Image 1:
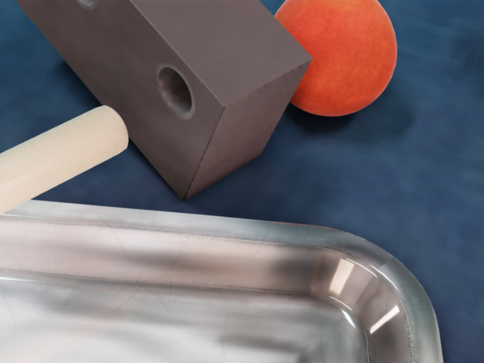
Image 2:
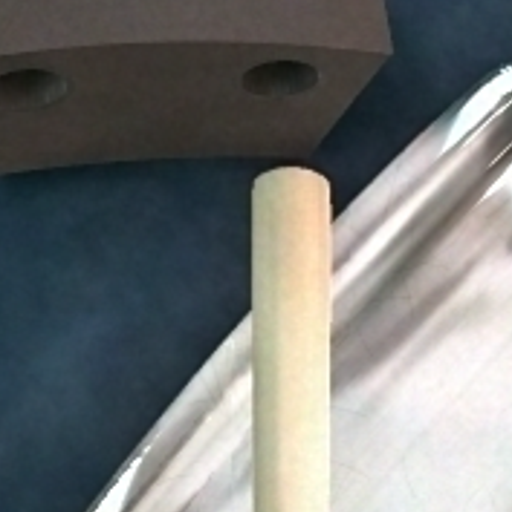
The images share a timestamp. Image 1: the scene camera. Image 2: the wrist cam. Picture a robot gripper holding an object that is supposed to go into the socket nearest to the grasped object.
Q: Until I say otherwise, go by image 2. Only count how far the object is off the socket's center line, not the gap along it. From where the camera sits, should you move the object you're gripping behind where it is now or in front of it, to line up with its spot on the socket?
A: In front
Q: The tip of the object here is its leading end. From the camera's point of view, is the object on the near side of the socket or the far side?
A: The far side.
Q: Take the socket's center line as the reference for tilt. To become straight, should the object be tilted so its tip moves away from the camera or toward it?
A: It should be tilted so its tip moves away from the camera.
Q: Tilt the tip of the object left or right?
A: Left
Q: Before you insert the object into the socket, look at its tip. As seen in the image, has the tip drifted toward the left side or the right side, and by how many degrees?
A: The right side, 5 degrees
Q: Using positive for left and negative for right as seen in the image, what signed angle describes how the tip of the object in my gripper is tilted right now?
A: -5°
